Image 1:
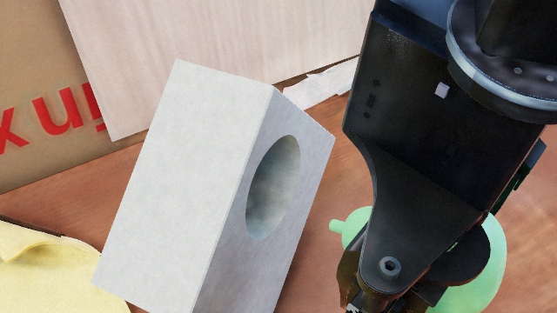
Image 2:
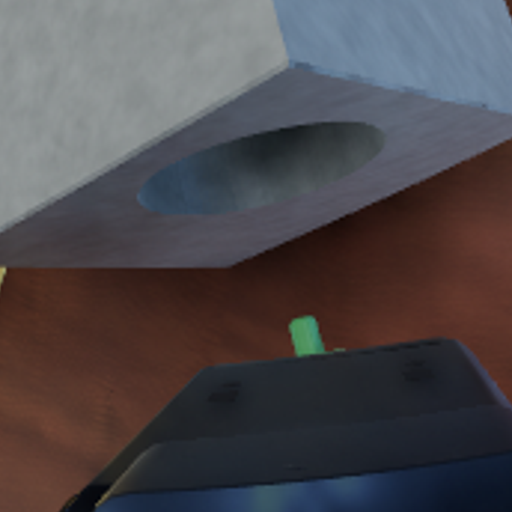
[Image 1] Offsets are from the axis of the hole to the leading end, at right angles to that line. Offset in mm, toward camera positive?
-6.6 mm
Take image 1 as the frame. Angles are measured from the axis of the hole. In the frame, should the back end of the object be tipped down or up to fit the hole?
down
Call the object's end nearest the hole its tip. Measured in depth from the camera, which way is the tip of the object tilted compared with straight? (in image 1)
Away from the camera
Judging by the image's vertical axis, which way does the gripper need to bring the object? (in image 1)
Up
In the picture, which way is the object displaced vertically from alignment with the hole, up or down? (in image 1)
Down
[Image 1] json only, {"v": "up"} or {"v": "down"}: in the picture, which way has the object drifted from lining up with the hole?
{"v": "down"}
